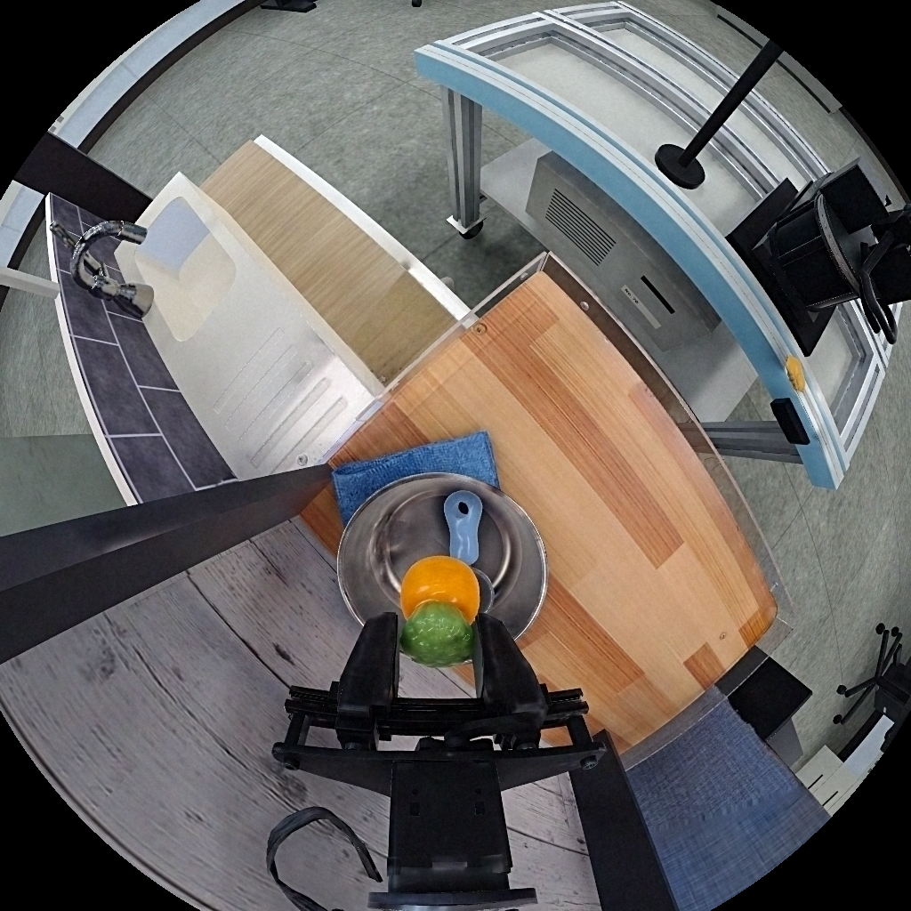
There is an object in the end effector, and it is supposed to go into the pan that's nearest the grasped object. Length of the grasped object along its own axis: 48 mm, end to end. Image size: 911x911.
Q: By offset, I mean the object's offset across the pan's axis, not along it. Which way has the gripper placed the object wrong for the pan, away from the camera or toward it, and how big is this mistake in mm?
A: Toward the camera, 1.0 mm.

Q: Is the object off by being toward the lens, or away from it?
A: Toward the lens, 1.0 mm.

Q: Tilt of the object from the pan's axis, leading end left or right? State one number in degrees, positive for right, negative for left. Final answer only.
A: -6.1

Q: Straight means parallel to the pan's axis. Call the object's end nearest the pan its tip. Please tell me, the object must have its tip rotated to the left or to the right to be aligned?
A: To the right.

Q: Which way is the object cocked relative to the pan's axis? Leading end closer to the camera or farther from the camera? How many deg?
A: Closer, 13.0°

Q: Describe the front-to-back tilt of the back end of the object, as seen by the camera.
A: Leaning away from the camera

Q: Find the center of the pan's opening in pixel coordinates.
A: x=441, y=579

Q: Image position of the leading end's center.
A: x=440, y=582

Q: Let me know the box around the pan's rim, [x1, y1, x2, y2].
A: [342, 478, 544, 661]

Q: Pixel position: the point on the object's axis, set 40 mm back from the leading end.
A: x=439, y=638

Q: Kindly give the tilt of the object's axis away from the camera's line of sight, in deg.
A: 37.8°

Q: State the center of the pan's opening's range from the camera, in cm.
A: 19.5 cm

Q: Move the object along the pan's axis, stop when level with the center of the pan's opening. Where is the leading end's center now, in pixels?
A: x=441, y=578

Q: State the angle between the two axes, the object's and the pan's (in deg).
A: 14.3°
